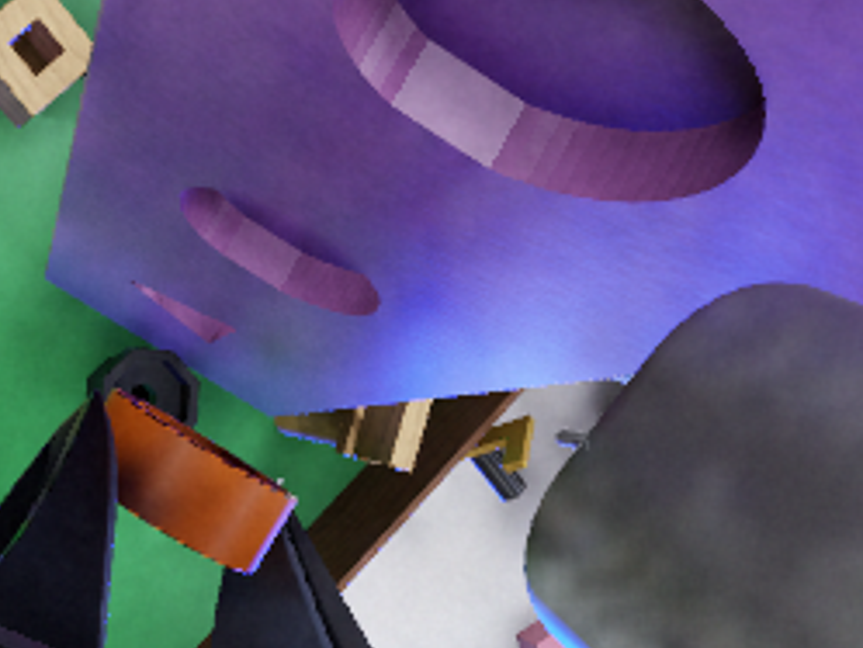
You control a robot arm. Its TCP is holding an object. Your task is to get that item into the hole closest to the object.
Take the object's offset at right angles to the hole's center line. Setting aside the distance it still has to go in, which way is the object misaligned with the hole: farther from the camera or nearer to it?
Farther
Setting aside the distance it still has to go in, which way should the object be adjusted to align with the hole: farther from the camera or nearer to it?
Nearer
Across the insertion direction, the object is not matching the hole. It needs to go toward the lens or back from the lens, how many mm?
Toward the lens, 4 mm.
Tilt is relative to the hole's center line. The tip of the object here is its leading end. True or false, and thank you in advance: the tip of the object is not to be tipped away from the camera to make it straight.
False
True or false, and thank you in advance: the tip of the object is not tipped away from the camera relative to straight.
True
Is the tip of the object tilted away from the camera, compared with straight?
No
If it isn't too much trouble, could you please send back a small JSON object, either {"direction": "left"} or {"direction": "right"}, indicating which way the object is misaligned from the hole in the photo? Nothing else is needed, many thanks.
{"direction": "right"}
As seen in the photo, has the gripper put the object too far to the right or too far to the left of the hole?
It has put it too far to the right.
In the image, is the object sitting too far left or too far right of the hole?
Right
